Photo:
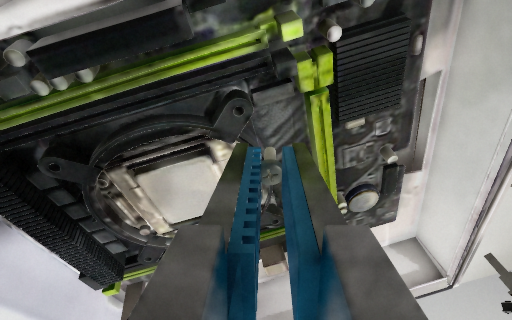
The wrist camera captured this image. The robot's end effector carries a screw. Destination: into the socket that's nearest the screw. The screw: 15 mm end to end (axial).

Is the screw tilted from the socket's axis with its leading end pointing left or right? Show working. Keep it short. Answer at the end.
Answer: Leading end at (270, 151)
10 mm back along its center line: (270, 166)
If it were straight, that would be at (276, 170)
The difference has a component of 5.1 px left
At about 3.15 px/mm, that's 5.1 / 3.15 = 1.6 mm
Its back end leans asin(1.6 / 10) = 9° that way, so its leading end points right
Final answer: Right
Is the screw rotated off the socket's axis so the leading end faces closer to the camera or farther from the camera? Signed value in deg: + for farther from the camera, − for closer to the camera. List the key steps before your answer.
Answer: If it were straight, the screw would be seen about 41° from end-on
It's seen about 29° from end-on
Its back end leans 41 - 29 = 12° closer to the camera, so its leading end points farther from the camera
Final answer: +12
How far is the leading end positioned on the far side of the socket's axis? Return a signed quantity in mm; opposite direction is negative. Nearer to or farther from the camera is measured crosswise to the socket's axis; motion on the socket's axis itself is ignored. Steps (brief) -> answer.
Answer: Leading end at (270, 151), socket at (238, 111)
Gap along the axis ≈ 24.2 mm
Pushed straight in, it lands at (257, 114)
Its miss has a component of 8.2 px farther from the camera
Scale that way ≈ 2.12 px/mm
Offset = 8.2 / 2.12 = 3.9 mm
Final answer: +3.9
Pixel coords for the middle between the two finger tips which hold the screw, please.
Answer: (270, 169)
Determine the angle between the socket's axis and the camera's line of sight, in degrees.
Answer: 32°
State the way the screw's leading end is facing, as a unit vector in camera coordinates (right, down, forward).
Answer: [0.04, -0.51, 0.86]
